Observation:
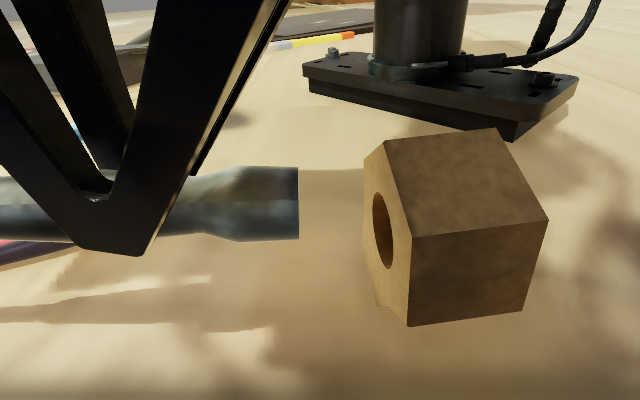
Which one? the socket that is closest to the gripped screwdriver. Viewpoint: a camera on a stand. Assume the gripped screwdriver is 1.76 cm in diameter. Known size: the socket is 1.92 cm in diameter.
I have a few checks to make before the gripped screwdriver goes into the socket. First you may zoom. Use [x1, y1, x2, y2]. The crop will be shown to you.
[130, 60, 470, 400]
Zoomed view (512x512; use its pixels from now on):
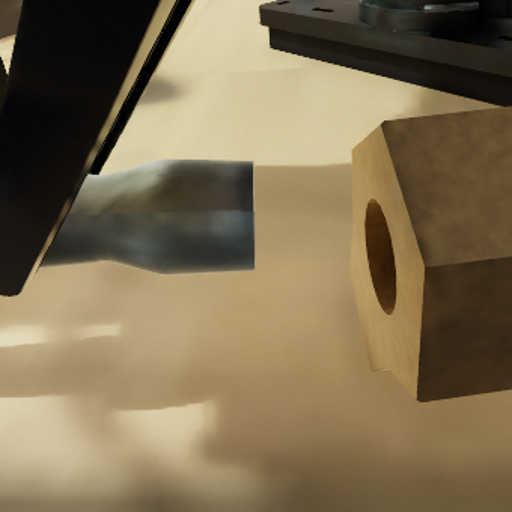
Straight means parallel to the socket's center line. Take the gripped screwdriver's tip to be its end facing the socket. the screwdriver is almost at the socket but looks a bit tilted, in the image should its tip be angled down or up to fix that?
its tip should be angled up.
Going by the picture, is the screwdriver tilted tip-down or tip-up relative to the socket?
tip-down
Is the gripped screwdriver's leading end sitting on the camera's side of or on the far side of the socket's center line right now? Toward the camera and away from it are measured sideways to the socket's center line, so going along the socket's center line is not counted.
camera's side
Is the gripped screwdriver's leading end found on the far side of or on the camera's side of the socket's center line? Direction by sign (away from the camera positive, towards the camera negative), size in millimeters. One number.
-5
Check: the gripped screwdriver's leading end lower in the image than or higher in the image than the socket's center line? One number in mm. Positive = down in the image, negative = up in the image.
-9
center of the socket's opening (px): [379, 256]
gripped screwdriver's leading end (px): [254, 215]
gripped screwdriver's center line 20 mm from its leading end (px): [123, 217]
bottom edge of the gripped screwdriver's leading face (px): [255, 271]
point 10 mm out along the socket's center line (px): [319, 263]
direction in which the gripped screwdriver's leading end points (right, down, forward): [1.00, -0.02, 0.05]
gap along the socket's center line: 20 mm
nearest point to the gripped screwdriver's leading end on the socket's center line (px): [261, 271]
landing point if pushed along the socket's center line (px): [379, 200]
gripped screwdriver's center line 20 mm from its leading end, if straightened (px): [123, 231]
